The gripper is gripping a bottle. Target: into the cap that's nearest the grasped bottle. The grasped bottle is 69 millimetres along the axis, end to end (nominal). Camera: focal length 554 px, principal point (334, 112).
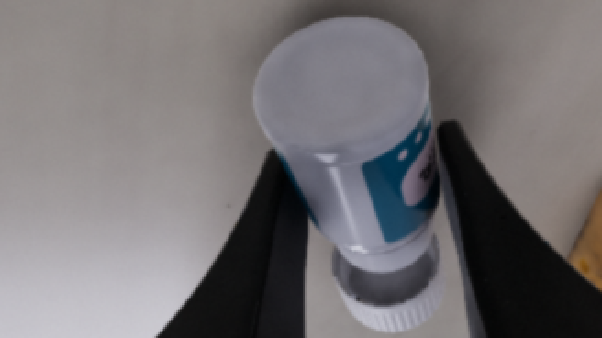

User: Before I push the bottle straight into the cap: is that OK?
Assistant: No. Swing the bottle's back end 7.5° away from the viewer, pivoting on its leading end. Move the bottle 2 mm to the left. Then slide it straight in.
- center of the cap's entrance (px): (385, 254)
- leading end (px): (382, 223)
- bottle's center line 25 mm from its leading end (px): (369, 180)
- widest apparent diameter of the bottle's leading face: 102 px
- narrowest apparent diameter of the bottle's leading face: 92 px
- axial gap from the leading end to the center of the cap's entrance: 17 mm
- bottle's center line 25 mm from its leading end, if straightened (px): (367, 170)
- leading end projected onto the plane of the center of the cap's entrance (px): (391, 253)
